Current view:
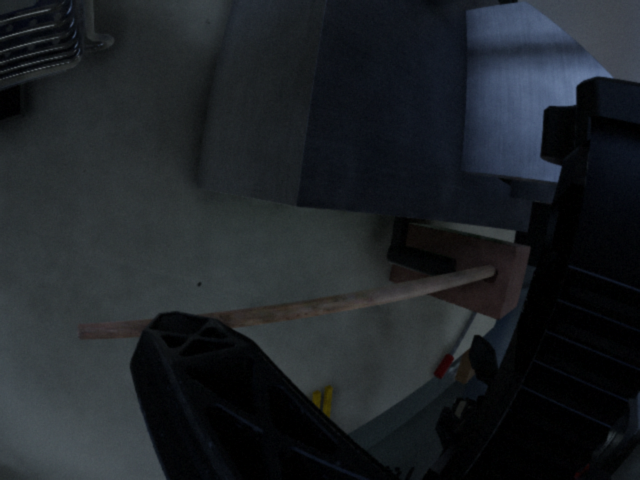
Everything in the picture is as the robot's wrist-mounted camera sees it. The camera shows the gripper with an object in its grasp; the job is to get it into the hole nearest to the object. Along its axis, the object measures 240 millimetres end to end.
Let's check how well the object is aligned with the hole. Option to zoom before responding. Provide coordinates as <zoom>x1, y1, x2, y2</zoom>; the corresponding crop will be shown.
<zoom>440, 220, 540, 320</zoom>
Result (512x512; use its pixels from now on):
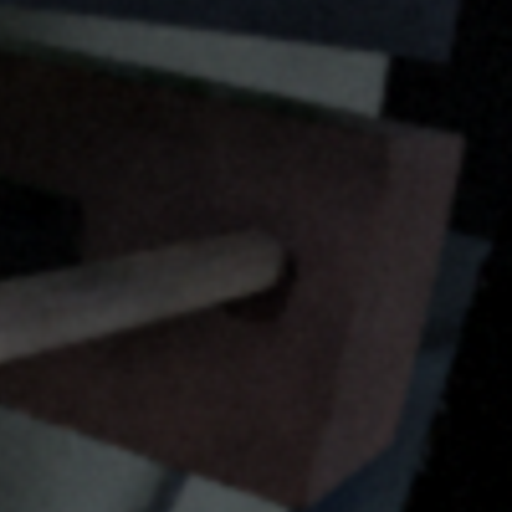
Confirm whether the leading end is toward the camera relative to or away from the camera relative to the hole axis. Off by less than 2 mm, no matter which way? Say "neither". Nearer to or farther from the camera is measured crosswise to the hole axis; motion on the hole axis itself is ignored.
Toward
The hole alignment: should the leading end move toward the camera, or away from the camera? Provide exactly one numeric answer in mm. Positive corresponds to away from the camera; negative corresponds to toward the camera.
2.9
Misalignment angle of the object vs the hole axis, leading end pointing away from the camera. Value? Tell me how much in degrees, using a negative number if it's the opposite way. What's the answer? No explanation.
-5.5
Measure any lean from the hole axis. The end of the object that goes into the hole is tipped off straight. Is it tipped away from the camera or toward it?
toward
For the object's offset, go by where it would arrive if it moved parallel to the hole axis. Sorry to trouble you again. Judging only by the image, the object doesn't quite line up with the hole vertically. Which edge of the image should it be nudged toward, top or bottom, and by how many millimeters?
Bottom, 2.9 mm
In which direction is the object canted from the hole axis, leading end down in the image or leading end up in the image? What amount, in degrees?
Up, 0.1°
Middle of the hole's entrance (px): [254, 280]
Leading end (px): [258, 258]
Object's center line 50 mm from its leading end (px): [102, 297]
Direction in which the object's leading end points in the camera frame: [0.82, -0.01, 0.57]
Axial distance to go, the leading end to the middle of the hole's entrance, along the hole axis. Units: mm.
Hard to tell at this size: about 0 to 14 mm. A closer look would settle it.
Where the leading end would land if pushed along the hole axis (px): [267, 256]
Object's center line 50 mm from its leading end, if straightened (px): [136, 287]
